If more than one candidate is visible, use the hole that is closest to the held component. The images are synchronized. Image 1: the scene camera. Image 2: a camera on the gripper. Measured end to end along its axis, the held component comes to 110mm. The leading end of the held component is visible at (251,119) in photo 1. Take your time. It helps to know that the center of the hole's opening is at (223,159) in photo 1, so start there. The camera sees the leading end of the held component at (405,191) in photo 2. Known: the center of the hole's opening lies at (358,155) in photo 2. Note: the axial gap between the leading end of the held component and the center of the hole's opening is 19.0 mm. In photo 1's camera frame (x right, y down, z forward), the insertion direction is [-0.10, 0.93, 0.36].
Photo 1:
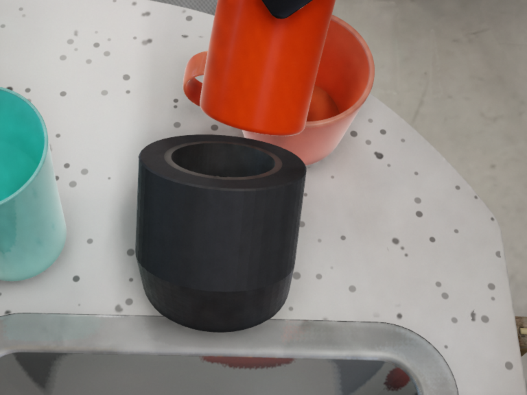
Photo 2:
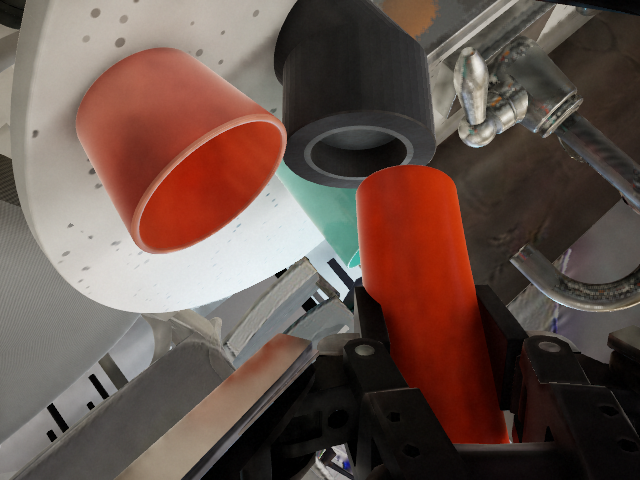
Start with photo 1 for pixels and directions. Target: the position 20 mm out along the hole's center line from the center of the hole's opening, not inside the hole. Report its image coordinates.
(228,102)

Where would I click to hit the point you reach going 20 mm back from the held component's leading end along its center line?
(265,57)

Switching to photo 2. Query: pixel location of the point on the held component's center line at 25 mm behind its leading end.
(409,256)

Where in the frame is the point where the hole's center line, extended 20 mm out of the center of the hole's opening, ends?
(360,204)

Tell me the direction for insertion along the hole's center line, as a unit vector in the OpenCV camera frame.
[-0.01, -0.94, 0.35]

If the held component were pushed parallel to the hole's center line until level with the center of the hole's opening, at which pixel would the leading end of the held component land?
(401,143)

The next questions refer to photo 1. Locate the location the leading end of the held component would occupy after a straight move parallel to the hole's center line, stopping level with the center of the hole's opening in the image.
(246,175)

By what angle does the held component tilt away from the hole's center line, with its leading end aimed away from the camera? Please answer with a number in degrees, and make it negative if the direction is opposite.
-1

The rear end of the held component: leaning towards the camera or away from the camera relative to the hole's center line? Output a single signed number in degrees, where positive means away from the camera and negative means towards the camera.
1

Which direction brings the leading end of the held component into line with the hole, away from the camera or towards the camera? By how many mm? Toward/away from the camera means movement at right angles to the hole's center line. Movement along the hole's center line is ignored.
15.0 mm away

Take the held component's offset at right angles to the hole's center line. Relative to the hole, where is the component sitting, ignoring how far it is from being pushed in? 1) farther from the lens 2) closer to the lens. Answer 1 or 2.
2

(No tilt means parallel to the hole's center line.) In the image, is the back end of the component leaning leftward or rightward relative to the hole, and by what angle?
Rightward, 8°

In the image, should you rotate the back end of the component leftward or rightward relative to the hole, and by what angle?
Leftward, 8°

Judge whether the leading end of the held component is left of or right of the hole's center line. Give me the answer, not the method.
right
